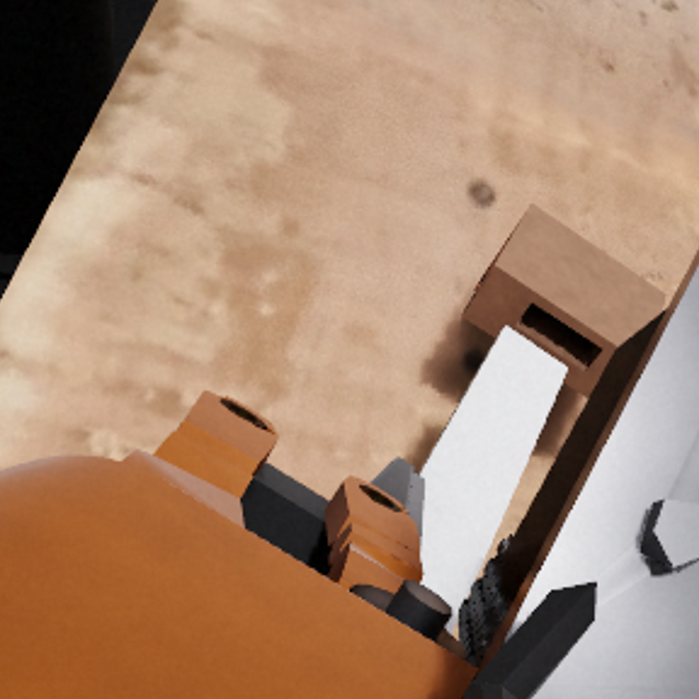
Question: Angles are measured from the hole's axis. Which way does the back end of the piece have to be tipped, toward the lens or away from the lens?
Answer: Toward the lens
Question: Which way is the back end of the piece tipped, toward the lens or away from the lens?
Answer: Away from the lens
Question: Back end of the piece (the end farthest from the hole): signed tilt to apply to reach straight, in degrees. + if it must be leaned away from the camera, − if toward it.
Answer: -3.3°
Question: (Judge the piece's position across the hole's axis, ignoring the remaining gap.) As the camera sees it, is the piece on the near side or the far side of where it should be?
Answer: the near side
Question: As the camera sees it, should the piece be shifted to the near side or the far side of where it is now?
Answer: the far side
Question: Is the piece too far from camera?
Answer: No
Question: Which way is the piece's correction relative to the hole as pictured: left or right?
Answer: Right
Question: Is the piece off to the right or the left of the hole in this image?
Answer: The left
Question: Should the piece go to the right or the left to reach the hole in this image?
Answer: The right
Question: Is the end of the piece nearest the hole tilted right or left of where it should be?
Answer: right
